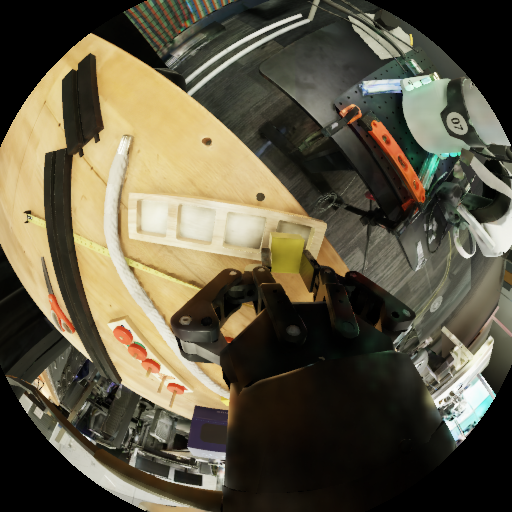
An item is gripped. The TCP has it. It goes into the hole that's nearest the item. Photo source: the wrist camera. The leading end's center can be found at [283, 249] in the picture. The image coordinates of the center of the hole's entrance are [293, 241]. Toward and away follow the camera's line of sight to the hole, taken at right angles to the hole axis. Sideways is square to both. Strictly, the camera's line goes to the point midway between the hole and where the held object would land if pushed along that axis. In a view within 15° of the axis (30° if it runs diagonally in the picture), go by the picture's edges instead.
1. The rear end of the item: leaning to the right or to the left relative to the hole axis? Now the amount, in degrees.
Right, 1°
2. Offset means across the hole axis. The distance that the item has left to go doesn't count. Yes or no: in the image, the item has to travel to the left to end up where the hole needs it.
No
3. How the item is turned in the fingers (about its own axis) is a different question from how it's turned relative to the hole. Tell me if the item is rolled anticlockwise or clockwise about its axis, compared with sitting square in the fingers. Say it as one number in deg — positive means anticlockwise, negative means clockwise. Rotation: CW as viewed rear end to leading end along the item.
-2
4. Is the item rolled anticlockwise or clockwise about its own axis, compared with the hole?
Anticlockwise
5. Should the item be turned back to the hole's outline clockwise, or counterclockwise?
clockwise
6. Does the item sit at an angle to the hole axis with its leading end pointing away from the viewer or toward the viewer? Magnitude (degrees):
0°
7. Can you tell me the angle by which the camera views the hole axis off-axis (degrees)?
22°
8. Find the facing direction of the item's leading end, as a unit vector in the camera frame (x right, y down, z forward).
[-0.03, -0.37, 0.93]
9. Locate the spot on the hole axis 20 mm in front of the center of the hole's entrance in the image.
[297, 248]
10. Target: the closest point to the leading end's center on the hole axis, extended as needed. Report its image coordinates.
[296, 247]
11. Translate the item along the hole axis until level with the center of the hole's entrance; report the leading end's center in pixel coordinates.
[280, 243]
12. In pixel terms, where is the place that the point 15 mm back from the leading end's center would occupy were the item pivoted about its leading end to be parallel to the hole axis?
[286, 255]
